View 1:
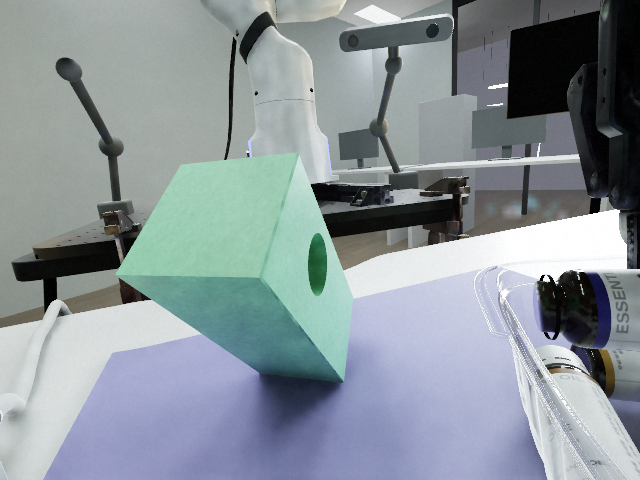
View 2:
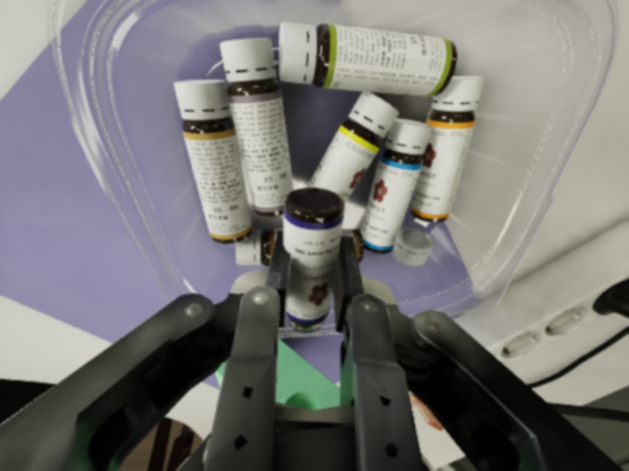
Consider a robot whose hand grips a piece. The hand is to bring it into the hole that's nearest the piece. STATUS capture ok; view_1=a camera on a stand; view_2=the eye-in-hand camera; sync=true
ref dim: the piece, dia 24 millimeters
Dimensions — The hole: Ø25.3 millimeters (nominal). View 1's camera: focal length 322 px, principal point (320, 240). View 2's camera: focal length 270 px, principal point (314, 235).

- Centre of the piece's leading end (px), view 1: (539, 306)
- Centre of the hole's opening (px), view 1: (318, 264)
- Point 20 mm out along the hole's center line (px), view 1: (368, 264)
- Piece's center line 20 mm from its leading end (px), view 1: (617, 309)
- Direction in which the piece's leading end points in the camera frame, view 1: [-0.93, 0.03, 0.36]
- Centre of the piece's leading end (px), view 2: (305, 318)
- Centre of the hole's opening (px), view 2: (301, 412)
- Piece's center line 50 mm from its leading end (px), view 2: (311, 241)
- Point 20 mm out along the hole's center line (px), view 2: (301, 396)
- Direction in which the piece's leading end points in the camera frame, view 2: [-0.07, 0.83, 0.56]
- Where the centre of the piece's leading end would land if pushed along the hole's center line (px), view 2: (307, 391)
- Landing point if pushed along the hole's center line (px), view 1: (317, 297)

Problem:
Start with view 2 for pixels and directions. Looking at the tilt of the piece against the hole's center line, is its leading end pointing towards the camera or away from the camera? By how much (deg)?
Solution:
Away, 1.1°

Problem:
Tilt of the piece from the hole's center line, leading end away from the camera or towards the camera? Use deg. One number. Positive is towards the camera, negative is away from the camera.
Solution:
-1.1

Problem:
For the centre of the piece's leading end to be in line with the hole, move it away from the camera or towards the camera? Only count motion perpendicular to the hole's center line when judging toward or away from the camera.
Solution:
Towards

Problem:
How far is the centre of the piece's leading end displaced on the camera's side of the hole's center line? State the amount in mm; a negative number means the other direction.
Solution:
-12.5

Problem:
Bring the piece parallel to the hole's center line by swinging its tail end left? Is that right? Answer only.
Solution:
Yes

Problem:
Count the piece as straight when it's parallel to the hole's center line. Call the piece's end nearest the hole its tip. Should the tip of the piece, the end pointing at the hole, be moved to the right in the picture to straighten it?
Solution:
Yes

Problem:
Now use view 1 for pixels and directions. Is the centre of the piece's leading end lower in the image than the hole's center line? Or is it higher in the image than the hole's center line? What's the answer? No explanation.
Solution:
Lower
